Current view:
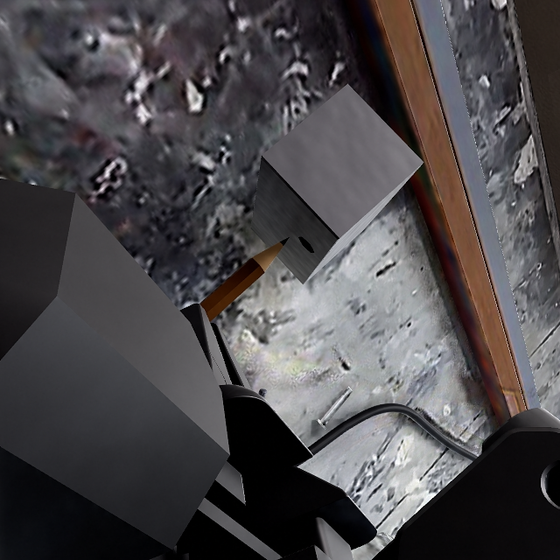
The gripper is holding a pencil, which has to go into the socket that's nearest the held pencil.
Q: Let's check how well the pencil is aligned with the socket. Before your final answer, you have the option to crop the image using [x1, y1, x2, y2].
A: [220, 190, 350, 320]
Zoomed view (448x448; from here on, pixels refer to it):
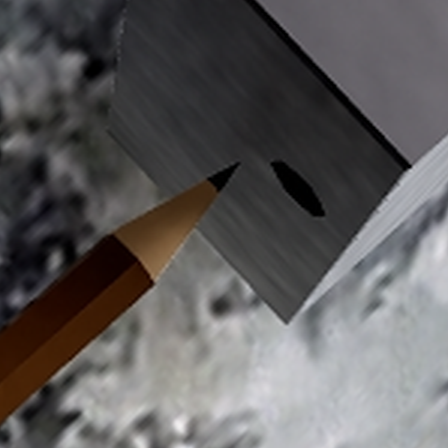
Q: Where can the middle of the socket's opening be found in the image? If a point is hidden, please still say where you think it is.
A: x=298, y=189
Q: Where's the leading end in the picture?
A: x=241, y=160
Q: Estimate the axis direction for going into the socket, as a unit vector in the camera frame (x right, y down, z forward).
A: [0.73, -0.66, 0.19]
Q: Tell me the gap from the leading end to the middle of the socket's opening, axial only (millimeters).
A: 3.3
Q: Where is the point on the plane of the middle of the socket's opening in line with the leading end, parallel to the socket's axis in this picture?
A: x=265, y=139
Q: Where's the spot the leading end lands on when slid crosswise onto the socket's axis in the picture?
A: x=274, y=209
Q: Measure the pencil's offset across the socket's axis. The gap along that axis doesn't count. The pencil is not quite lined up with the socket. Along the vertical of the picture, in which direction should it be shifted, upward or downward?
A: Downward
